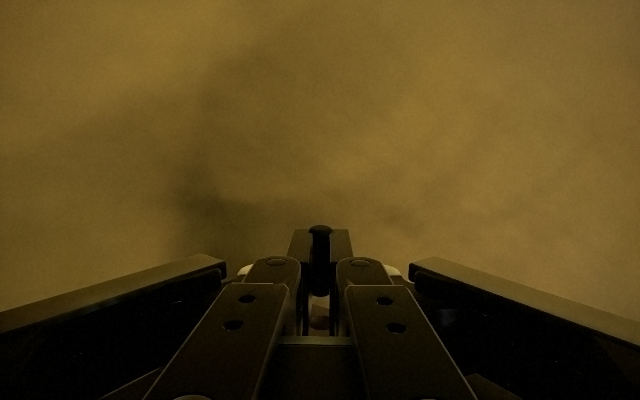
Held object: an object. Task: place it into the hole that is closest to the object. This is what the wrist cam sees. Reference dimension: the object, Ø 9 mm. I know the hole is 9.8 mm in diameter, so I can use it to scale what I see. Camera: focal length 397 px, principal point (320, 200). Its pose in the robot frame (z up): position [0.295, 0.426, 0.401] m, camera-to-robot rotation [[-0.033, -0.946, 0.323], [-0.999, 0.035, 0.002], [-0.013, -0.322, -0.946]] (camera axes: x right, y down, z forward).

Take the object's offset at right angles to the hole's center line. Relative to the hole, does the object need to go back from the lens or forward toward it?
Forward toward the lens, 3.4 mm.
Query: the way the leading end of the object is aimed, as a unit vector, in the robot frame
[-0.83, 0.04, -0.55]
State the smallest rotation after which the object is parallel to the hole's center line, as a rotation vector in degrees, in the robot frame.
[0, 1, 0]
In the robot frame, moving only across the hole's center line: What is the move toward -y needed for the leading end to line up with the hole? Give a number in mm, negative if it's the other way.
0.5
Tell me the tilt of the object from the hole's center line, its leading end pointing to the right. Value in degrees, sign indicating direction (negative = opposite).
-0.4
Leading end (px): (320, 292)
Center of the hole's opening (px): (321, 322)
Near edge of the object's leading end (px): (320, 299)
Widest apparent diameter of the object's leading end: 25 px
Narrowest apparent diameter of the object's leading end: 12 px
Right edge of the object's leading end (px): (332, 293)
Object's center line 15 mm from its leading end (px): (320, 253)
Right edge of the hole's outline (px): (335, 322)
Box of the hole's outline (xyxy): [308, 315, 335, 330]
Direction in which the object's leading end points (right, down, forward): [-0.01, 0.97, 0.25]
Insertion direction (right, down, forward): [0.00, 0.97, 0.24]
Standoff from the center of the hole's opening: 9.8 mm
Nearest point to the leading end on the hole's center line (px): (321, 297)
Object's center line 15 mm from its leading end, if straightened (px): (320, 253)
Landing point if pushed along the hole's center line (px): (320, 317)
